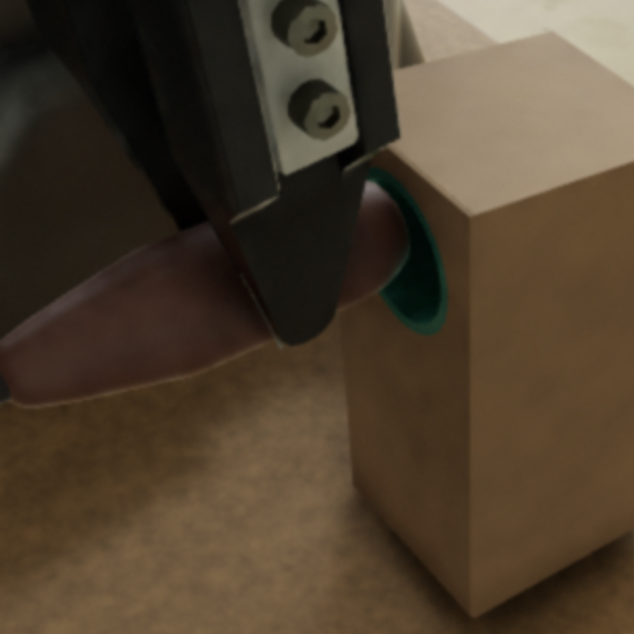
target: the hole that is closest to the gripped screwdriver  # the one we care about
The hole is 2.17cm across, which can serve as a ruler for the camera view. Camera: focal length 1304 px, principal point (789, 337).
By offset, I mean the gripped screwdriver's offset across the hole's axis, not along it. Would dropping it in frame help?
Yes

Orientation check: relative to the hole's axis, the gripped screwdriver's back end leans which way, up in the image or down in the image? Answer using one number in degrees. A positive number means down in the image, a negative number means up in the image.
3.9

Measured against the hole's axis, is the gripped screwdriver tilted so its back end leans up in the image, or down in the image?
down

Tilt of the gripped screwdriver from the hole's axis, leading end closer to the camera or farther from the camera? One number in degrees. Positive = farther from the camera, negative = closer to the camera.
2.7

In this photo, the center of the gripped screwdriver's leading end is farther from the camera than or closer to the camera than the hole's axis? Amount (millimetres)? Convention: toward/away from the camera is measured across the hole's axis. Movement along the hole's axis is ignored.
closer, 4.0 mm
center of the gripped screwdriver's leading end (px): (388, 221)
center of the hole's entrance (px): (398, 252)
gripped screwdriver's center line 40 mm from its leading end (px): (103, 338)
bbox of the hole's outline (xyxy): [357, 178, 440, 324]
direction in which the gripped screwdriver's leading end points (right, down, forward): [0.65, -0.41, 0.64]
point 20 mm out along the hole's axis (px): (264, 298)
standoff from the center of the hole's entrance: 1.5 mm
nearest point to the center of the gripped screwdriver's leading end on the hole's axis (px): (388, 255)
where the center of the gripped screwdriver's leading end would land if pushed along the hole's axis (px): (397, 218)
